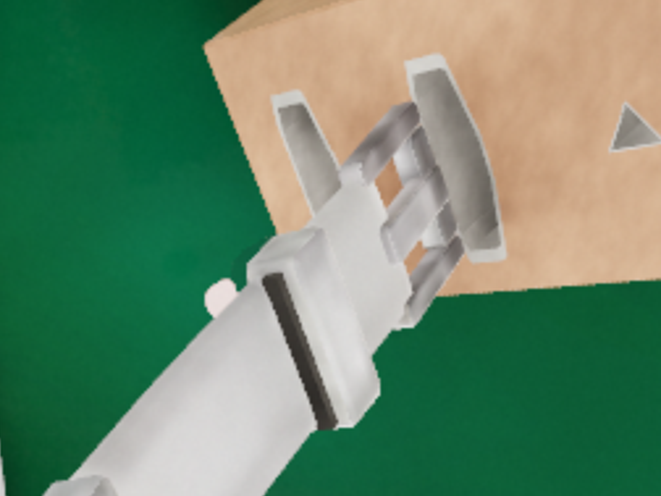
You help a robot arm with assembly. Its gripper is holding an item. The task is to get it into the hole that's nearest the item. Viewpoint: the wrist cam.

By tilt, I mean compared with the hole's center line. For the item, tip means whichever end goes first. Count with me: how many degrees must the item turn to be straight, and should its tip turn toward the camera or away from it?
13 degrees, toward the camera.

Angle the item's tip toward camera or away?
toward

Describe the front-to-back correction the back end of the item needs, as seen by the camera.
Leaning away from the camera
